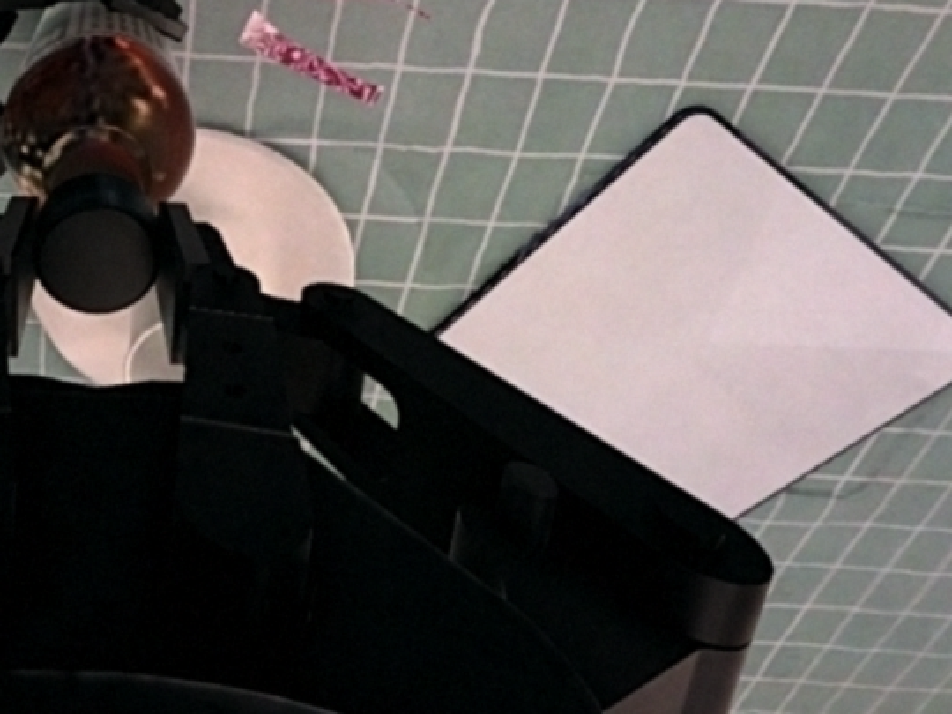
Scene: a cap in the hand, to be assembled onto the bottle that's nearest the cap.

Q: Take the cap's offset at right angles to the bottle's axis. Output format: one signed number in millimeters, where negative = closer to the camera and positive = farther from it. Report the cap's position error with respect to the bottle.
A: 4.9

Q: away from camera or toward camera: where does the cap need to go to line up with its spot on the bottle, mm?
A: toward camera, 4.9 mm

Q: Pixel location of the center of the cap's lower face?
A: (97, 227)

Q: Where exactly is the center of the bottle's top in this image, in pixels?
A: (95, 204)

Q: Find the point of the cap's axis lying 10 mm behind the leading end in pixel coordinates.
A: (97, 247)

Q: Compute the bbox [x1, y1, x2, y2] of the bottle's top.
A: [47, 159, 144, 245]

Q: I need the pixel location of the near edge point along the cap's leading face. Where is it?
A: (98, 172)

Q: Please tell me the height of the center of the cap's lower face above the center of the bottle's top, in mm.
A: 3.4

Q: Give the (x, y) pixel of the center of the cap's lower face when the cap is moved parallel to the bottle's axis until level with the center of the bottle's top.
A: (97, 220)

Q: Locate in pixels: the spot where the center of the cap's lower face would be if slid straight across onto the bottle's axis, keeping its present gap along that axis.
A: (95, 210)

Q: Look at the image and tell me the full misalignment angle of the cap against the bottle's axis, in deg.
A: 4
